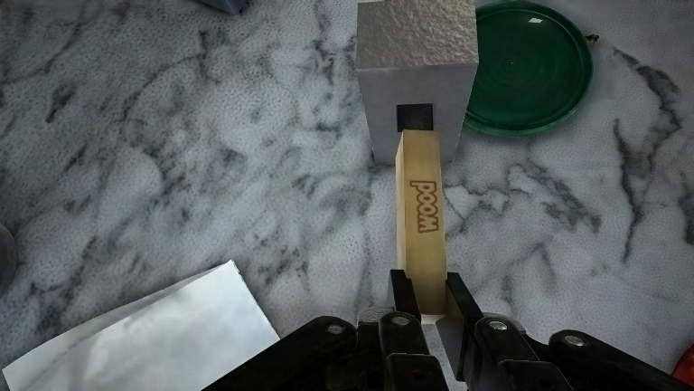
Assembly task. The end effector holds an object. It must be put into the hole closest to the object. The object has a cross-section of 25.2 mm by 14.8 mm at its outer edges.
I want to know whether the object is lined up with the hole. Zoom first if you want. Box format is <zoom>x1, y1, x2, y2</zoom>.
<zoom>220, 50, 550, 380</zoom>
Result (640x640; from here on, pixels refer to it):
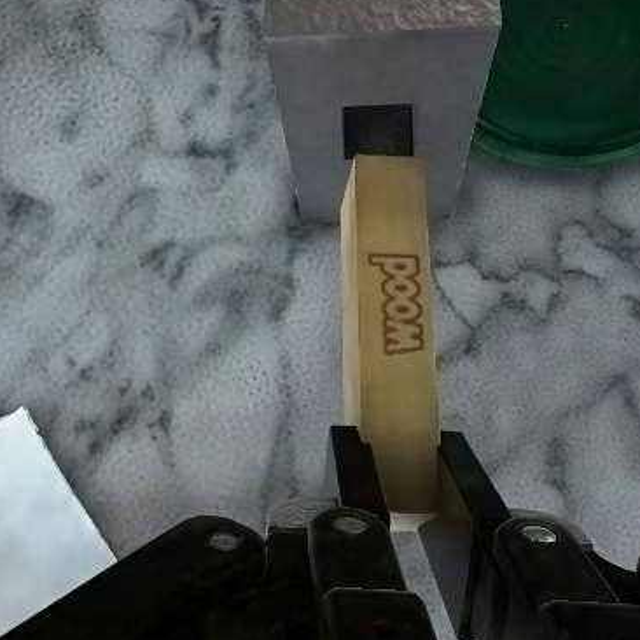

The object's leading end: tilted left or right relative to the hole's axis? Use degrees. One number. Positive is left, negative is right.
1

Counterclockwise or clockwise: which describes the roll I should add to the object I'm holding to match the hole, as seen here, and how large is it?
Counterclockwise, 9°.

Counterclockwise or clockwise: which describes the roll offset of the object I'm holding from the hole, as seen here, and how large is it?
Clockwise, 9°.

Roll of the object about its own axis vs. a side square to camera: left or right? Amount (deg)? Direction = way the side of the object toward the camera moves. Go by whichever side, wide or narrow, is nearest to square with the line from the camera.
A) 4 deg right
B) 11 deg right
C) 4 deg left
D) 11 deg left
B

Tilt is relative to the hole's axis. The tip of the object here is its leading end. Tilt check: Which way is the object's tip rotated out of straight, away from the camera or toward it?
The tip is rotated 7° away from the camera.

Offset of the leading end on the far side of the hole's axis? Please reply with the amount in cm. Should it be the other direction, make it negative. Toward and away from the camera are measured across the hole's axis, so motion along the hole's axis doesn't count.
0.06
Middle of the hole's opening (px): (379, 133)
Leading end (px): (379, 184)
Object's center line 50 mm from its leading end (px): (387, 398)
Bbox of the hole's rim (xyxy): [340, 103, 420, 160]
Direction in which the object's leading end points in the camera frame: [0.03, -0.92, 0.40]
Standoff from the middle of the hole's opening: 1.23 cm
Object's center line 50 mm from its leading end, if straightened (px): (383, 404)
